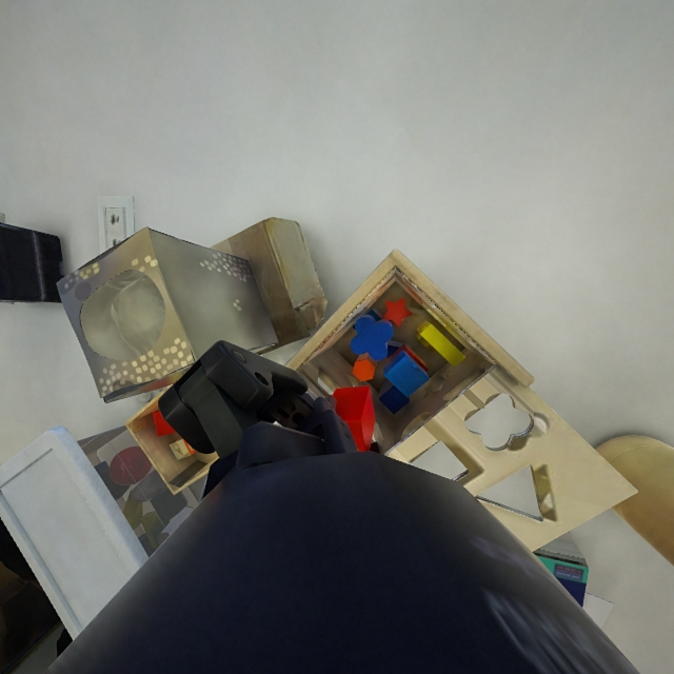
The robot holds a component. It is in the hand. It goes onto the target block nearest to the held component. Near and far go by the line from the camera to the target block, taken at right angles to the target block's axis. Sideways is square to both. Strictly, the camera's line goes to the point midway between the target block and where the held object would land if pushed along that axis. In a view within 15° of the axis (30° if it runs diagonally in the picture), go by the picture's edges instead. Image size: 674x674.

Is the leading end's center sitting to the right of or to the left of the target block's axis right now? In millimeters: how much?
Right, 4.7 mm
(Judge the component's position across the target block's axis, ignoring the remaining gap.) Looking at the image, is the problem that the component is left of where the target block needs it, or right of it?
It's right of it.
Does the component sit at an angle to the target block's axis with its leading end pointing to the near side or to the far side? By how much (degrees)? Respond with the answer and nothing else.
Near side, 2°
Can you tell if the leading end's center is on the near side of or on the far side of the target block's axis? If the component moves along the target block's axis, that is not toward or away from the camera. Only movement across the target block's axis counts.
Far side
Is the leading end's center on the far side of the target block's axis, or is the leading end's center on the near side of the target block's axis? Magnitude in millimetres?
Far side, 5.9 mm
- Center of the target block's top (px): (363, 370)
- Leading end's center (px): (355, 403)
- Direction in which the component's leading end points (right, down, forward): [0.24, -0.15, 0.96]
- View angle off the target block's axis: 17°
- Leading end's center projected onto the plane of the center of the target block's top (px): (365, 376)
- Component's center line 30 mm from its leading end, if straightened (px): (349, 419)
